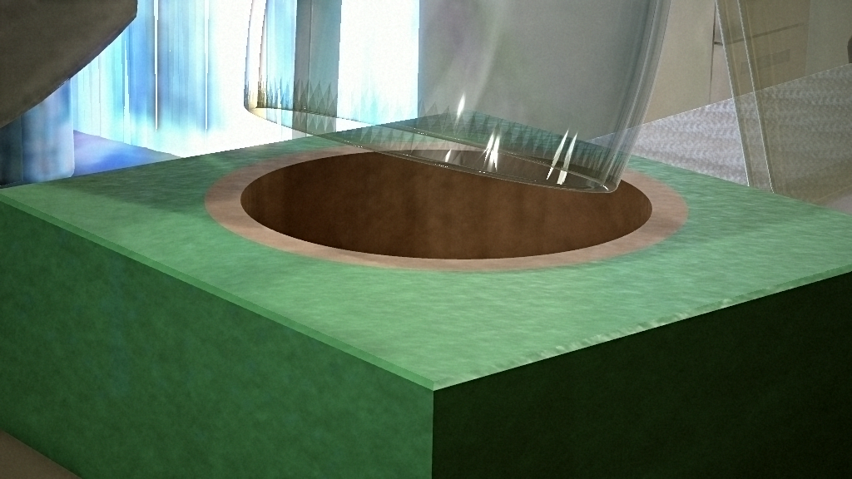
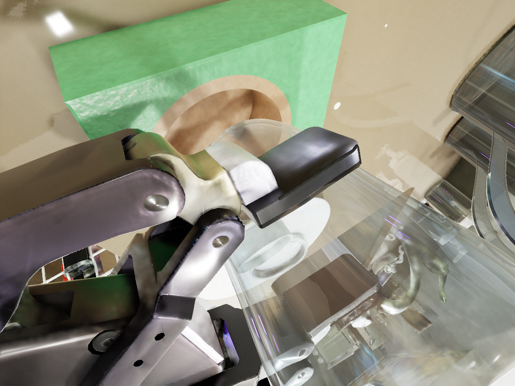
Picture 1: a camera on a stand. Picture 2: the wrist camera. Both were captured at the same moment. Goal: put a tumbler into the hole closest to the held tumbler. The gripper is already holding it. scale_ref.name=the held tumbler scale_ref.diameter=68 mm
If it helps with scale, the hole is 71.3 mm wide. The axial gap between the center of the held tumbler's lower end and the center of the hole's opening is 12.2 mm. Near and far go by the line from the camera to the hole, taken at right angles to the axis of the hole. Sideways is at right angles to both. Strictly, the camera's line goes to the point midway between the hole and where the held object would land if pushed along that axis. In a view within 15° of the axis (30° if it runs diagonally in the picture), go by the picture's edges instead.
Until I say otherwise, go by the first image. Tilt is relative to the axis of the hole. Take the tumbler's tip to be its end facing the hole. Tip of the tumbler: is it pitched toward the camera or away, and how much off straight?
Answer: Toward, 18°
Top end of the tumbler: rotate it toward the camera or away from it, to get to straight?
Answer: Toward
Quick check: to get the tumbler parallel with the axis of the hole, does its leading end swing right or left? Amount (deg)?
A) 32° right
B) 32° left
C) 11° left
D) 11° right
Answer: D
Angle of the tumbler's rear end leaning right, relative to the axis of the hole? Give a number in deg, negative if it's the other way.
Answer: +11
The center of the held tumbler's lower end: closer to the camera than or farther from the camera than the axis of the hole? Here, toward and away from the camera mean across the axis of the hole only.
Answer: Closer
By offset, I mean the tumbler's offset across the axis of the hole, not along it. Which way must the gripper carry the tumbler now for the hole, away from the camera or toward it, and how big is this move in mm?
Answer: Away from the camera, 15 mm.
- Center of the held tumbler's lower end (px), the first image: (429, 152)
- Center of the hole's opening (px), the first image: (446, 199)
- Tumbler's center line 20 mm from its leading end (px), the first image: (455, 34)
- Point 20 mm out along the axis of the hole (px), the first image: (449, 86)
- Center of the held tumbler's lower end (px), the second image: (253, 175)
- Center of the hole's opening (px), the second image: (225, 152)
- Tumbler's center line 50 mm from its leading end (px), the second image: (298, 228)
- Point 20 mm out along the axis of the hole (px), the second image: (243, 177)
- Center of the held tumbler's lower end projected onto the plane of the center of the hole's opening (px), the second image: (242, 161)
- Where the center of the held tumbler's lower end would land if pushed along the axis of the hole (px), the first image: (427, 222)
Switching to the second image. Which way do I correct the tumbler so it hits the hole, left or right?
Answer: left
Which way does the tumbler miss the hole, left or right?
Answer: right
